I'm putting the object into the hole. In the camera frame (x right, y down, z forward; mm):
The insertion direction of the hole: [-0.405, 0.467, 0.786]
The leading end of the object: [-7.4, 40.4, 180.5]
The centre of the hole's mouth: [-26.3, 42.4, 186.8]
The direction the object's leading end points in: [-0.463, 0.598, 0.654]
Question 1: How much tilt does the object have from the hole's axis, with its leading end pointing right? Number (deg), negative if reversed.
-4

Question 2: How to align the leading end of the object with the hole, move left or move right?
left

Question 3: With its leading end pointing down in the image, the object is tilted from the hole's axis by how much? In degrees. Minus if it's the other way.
+10

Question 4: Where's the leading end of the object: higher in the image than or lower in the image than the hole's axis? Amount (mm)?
lower, 1.5 mm
